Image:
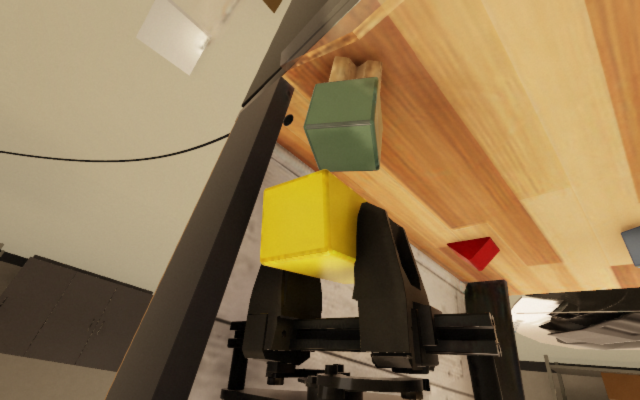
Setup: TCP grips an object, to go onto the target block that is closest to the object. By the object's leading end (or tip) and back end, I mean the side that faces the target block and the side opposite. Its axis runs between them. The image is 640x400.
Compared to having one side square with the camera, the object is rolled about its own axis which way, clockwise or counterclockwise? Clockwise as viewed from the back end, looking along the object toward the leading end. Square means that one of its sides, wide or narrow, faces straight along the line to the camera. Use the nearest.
counterclockwise
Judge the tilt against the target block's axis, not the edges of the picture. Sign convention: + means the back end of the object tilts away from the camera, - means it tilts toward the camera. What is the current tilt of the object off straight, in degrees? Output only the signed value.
+9
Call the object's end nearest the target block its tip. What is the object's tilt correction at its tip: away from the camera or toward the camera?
The tip needs 9° away from the camera.
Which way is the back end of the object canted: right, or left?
It's canted right.
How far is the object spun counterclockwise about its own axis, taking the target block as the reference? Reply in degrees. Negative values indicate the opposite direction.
19
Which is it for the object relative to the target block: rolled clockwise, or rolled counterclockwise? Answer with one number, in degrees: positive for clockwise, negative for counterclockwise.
-19
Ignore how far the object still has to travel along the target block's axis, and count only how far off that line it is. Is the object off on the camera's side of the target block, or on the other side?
the other side
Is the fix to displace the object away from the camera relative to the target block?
No
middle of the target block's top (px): x=342, y=150
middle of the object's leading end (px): x=335, y=205
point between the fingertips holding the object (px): x=335, y=222
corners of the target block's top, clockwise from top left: x=301, y=126, x=374, y=122, x=379, y=172, x=318, y=173
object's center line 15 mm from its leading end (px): x=337, y=239
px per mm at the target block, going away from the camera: 1.6
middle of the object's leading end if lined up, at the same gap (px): x=336, y=188
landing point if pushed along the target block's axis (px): x=341, y=169
